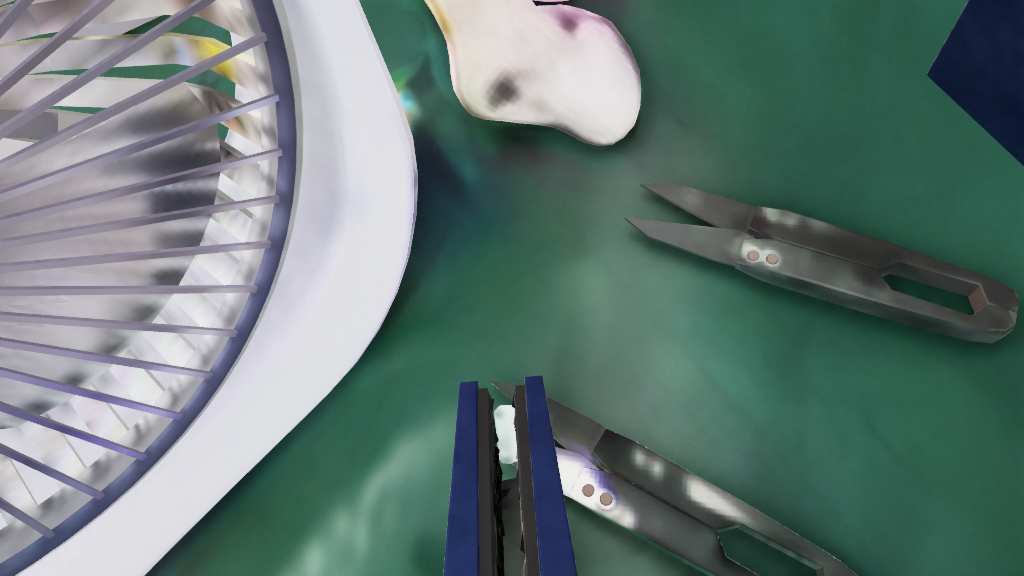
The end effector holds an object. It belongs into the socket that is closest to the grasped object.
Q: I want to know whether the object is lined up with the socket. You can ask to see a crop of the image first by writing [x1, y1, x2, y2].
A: [440, 370, 610, 540]
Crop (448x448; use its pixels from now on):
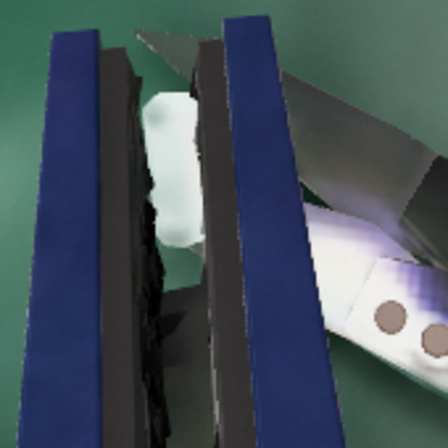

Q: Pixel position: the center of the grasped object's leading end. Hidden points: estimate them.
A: (187, 241)

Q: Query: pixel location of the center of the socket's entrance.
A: (153, 332)

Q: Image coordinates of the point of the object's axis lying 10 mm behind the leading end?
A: (176, 130)

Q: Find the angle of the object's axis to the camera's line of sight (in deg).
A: 61°

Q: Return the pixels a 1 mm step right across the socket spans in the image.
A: 12.1

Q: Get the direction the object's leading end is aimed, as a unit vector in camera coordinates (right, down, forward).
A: [0.09, 0.96, 0.27]

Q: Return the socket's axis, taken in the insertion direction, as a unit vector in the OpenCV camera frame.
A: [0.18, 0.85, 0.49]

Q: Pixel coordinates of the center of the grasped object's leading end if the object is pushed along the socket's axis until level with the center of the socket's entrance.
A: (202, 301)

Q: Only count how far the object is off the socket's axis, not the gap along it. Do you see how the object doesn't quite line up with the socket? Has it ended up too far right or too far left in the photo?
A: It's ended up too far right.

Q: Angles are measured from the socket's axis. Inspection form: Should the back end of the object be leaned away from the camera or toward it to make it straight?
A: The back end should be leaned 13° toward the camera.

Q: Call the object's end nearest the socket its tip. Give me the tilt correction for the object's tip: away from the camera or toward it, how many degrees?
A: Away from the camera, 13°

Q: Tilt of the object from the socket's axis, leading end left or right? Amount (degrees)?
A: left, 7°

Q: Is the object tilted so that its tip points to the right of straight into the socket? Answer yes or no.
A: no

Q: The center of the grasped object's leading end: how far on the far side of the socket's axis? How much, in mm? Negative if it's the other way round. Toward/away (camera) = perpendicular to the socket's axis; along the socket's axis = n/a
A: 1.9

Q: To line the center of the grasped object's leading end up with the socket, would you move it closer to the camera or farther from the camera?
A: closer

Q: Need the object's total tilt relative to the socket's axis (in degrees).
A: 15°
